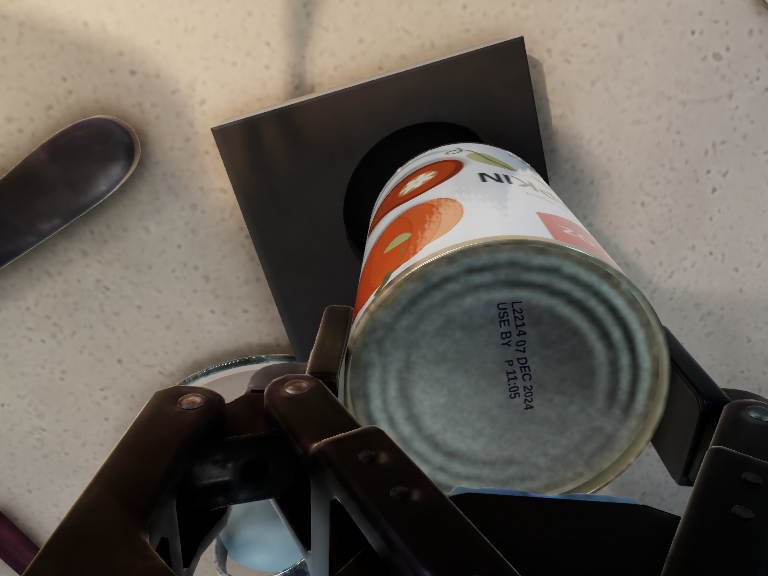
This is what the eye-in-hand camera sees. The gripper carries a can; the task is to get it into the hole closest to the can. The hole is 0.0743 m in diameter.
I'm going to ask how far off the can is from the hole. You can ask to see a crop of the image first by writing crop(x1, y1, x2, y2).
crop(240, 0, 700, 460)
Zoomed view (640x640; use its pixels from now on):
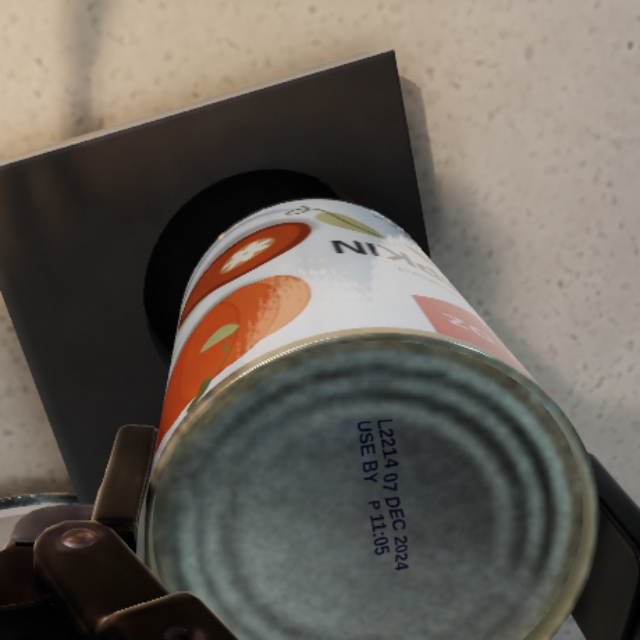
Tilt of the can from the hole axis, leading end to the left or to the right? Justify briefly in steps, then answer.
Leading end at (309, 329)
50 mm back along its center line: (328, 399)
If it were straight, that would be at (357, 389)
The difference has a component of 28.4 px to the left
At about 4.31 px/mm, that's 28.4 / 4.31 = 6.6 mm
Its rear end leans asin(6.6 / 50) = 8° that way, so its leading end points to the right
So: right
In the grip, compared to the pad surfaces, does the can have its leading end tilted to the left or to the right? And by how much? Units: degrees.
0°
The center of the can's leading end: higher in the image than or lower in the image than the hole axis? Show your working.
Leading end at (309, 329), hole at (267, 296)
Gap along the axis ≈ 20.5 mm
Pushed straight in, it lands at (295, 310)
Its miss has a component of 14.8 px toward the bottom of the picture
Scale that way ≈ 3.23 px/mm
Offset = 14.8 / 3.23 = 4.6 mm
So: lower
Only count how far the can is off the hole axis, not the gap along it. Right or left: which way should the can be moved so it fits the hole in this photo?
left
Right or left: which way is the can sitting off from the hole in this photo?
right
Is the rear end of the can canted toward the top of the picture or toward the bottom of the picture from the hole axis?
down
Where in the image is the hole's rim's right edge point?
(388, 293)
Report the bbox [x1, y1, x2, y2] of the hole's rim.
[143, 169, 388, 411]
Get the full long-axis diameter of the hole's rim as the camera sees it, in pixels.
250 px
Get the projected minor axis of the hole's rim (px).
236 px
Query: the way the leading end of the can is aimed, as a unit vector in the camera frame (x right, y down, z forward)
[0.03, -0.39, 0.92]
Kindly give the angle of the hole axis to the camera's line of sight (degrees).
17°
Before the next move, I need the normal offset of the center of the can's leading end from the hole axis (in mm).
9.8 mm
